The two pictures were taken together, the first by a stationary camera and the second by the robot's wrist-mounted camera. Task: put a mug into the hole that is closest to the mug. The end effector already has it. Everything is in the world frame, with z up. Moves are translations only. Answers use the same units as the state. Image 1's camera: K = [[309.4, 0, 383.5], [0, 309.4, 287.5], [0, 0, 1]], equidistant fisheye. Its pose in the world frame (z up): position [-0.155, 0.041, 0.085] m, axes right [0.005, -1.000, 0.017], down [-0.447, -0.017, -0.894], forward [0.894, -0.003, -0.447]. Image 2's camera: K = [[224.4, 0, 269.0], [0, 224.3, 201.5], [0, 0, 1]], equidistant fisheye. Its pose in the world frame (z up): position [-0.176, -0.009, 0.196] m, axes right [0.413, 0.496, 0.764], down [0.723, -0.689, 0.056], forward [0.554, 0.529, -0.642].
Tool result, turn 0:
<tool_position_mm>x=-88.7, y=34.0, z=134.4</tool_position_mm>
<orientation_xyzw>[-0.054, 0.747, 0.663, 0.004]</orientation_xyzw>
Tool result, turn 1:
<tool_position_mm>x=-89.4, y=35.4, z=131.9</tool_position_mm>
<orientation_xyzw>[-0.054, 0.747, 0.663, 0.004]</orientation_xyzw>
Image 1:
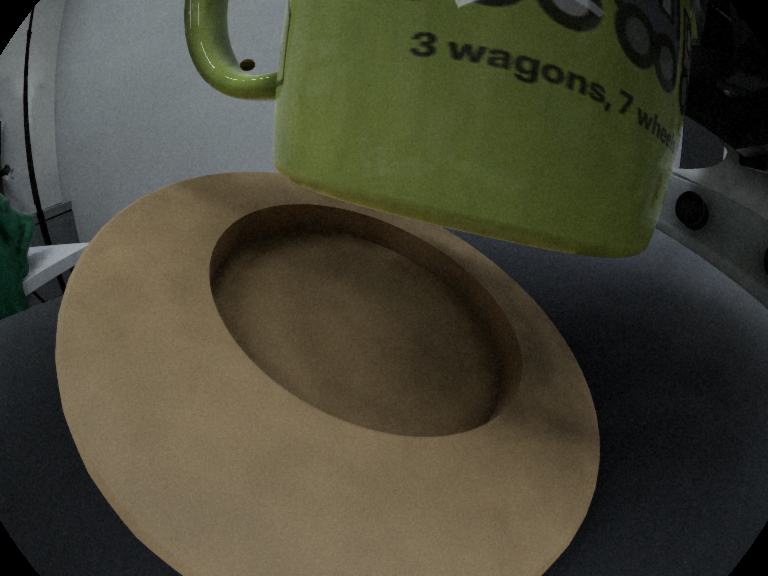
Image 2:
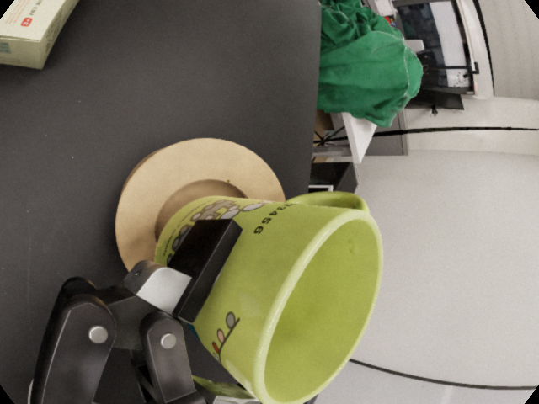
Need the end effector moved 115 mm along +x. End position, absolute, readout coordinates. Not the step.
x=25.6, y=35.4, z=131.9
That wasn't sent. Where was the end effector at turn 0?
x=-88.7, y=34.0, z=134.4
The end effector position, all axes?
x=-89.4, y=35.4, z=131.9
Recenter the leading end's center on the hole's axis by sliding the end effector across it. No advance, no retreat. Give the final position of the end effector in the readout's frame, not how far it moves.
x=-91.4, y=41.6, z=134.2
